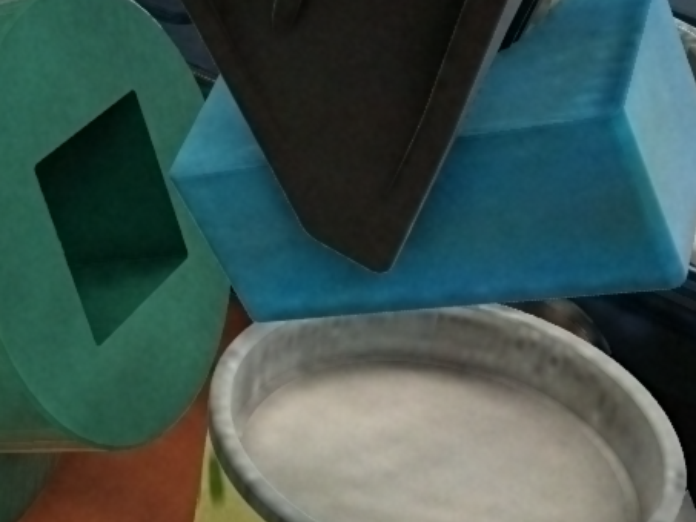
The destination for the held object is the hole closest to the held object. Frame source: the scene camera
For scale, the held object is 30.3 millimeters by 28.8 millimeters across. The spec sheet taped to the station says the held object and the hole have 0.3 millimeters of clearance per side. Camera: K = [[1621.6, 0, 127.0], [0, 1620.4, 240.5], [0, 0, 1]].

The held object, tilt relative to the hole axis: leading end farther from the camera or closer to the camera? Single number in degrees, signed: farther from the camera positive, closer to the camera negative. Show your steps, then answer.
Leading end at (240, 183)
50 mm back along its center line: (574, 137)
If it were straight, that would be at (577, 142)
The difference has a component of 1.8 px closer to the camera
At about 2.45 px/mm, that's 1.8 / 2.45 = 0.7 mm
Its rear end leans asin(0.7 / 50) = 1° that way, so its leading end points farther from the camera
So: 1

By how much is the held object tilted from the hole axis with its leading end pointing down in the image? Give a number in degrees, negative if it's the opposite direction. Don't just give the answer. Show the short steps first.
Leading end at (240, 183)
50 mm back along its center line: (574, 137)
If it were straight, that would be at (577, 142)
The difference has a component of 6.0 px up in the image
At about 7.75 px/mm, that's 6.0 / 7.75 = 0.8 mm
Its rear end leans asin(0.8 / 50) = 1° that way, so its leading end points down in the image
So: 1

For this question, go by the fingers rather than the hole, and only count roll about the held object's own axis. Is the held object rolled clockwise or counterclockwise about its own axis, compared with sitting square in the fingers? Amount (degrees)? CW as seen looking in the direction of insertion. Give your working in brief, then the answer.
Across its leading end, its midline runs from (198, 107) to (279, 254)
Square in the fingers, that would run from (206, 96) to (273, 266)
So it's rolled about 11° counterclockwise
So: 11 degrees counterclockwise

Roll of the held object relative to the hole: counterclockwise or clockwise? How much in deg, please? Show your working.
Across its leading end, its midline runs from (198, 107) to (279, 254)
Matched to the hole, that would run from (210, 92) to (269, 271)
So it's rolled about 17° counterclockwise
So: 17 degrees counterclockwise

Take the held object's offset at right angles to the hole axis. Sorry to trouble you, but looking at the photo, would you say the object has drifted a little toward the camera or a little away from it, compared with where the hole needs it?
away

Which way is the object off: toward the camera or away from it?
Away from the camera, 2.4 mm.
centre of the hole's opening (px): (116, 214)
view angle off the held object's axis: 60 degrees
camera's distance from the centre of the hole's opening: 24.6 cm
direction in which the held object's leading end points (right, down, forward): [-0.82, 0.10, 0.56]
